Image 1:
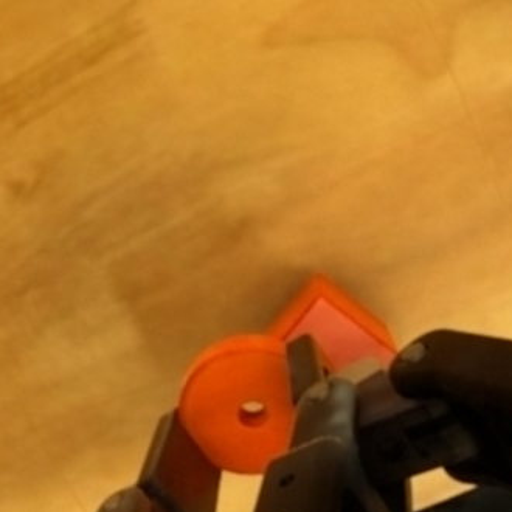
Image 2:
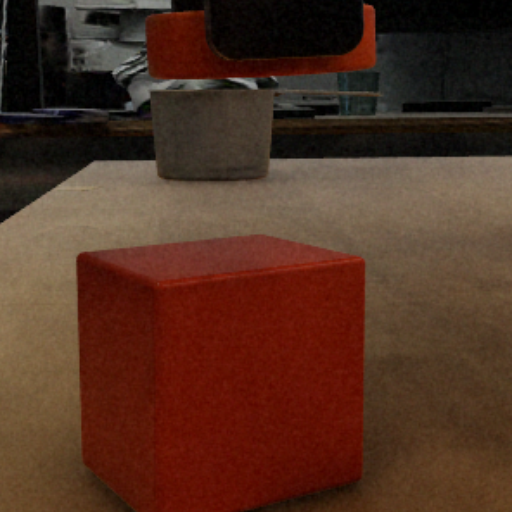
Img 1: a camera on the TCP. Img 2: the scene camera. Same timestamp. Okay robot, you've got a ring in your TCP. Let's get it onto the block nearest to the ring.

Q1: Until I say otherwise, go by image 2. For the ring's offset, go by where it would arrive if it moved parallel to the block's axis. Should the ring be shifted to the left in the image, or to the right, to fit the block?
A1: It should be shifted to the left.
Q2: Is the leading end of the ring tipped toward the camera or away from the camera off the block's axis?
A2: away
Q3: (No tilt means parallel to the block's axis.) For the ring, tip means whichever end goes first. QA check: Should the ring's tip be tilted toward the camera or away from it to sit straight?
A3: The tip should be tilted 3° toward the camera.
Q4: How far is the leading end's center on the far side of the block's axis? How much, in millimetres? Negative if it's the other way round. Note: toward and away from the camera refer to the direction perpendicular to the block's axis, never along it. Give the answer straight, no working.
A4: 21.5
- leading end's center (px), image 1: (251, 398)
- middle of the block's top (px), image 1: (332, 360)
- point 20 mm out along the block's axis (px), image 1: (335, 386)
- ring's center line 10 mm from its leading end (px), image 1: (250, 415)
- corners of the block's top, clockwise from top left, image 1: (320, 292), (402, 357), (342, 422), (261, 362)
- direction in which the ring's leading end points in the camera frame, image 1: [0.03, -0.18, 0.98]
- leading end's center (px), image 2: (262, 72)
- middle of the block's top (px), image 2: (217, 253)
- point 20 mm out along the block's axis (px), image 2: (215, 113)
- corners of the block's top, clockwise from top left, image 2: (73, 250), (263, 232), (369, 255), (155, 280)
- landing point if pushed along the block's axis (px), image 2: (263, 231)
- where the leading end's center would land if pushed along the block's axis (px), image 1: (258, 363)
